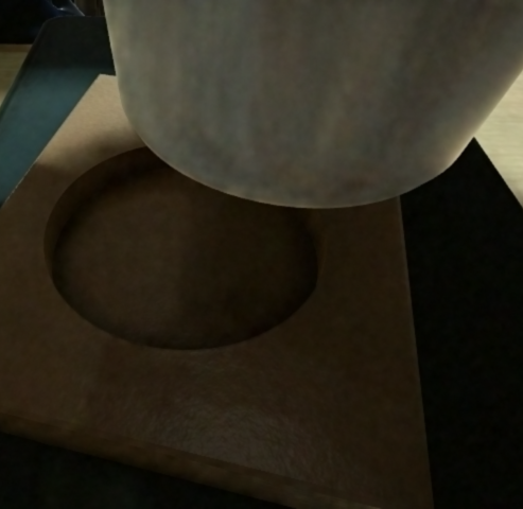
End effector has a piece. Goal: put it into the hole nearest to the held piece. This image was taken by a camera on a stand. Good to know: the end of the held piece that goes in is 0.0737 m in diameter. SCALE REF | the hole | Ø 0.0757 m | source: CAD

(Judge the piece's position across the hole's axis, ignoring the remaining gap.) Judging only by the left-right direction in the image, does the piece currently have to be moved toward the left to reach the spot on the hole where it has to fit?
Yes

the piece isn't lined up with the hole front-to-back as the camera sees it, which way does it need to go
forward, toward the camera

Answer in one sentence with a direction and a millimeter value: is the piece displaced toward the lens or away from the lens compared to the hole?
It is displaced 7.6 mm away from the lens.
